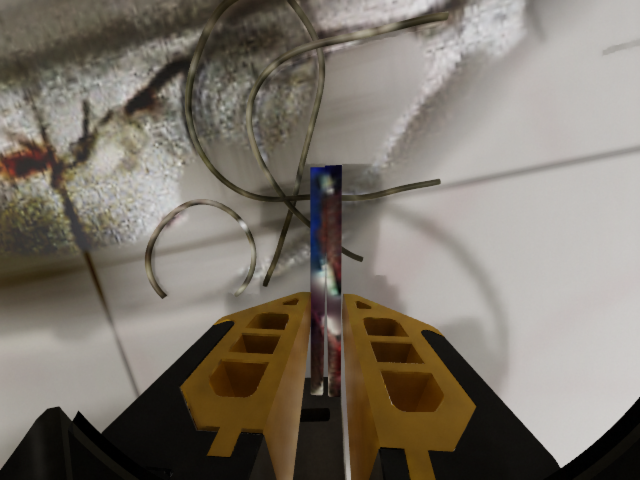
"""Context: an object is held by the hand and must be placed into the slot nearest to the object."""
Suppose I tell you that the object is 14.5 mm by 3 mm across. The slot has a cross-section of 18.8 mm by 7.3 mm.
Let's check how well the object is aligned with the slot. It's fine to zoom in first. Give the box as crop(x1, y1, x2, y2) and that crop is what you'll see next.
crop(280, 250, 480, 450)
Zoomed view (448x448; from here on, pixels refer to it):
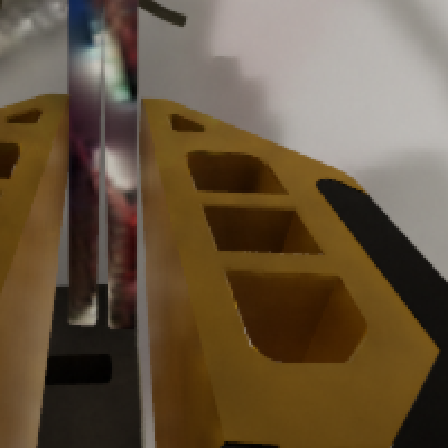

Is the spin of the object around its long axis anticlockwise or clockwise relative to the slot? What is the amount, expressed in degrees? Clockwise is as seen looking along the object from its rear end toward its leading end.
0°

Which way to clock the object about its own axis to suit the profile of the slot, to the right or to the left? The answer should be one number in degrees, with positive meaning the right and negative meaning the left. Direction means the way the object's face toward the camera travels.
0

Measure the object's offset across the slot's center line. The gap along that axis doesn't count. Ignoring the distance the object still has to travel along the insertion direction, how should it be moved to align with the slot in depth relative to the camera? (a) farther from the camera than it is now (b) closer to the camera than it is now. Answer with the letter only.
a

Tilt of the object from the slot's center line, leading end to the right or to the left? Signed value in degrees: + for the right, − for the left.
-3

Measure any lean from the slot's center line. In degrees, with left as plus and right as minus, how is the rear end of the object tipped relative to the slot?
-3°

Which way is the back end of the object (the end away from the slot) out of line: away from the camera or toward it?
Toward it

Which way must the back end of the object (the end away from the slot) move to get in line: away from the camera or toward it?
Away from the camera

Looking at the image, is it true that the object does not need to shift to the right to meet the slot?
Yes

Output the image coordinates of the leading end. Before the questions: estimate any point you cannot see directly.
(102, 322)

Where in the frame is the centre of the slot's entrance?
(69, 369)

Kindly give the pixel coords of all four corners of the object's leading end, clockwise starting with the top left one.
(69, 314), (135, 317), (136, 330), (68, 327)

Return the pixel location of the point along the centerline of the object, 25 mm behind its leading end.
(102, 227)

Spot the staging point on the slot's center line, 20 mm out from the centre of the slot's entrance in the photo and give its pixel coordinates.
(61, 288)

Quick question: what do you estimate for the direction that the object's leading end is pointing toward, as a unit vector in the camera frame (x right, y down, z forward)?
[0.01, 0.96, 0.29]

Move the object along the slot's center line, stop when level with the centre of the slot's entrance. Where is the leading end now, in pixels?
(106, 367)
